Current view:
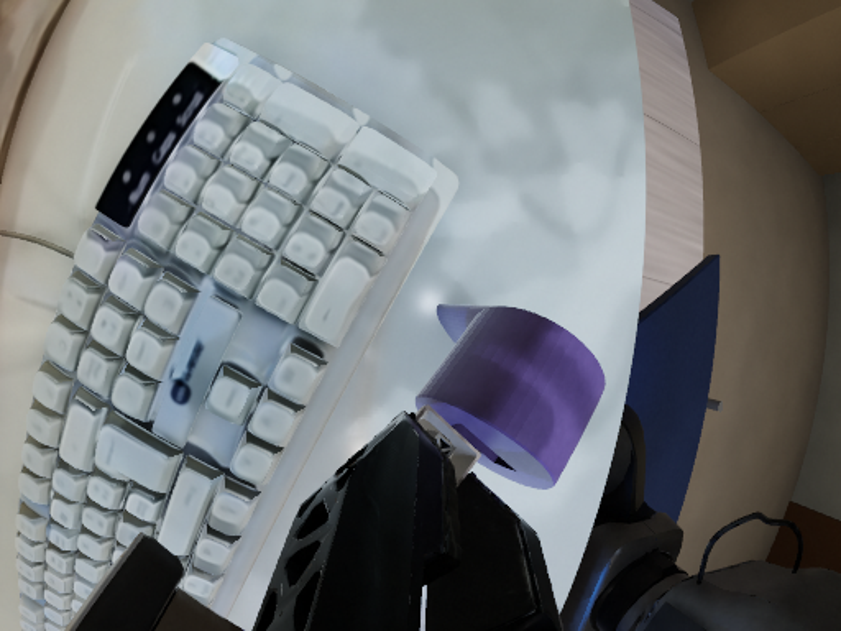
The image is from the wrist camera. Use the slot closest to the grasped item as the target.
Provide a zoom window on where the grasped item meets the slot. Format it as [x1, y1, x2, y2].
[330, 320, 540, 530]
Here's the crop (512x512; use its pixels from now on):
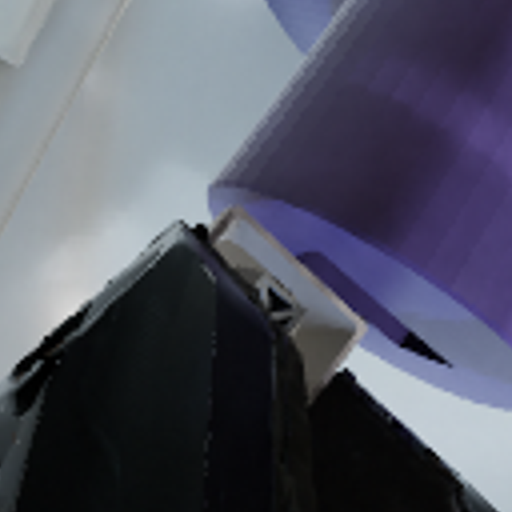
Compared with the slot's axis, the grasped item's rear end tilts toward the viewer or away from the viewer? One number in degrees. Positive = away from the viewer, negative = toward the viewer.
-1
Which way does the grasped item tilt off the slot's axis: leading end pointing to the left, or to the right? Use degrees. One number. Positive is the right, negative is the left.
2
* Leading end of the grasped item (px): (288, 264)
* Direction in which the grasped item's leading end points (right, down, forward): [0.61, -0.69, 0.40]
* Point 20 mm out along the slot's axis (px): (270, 449)
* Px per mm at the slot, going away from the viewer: 2.0
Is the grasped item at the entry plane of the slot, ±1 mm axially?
Yes
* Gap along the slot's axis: 1 mm
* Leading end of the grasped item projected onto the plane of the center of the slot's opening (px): (290, 259)
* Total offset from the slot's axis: 11 mm
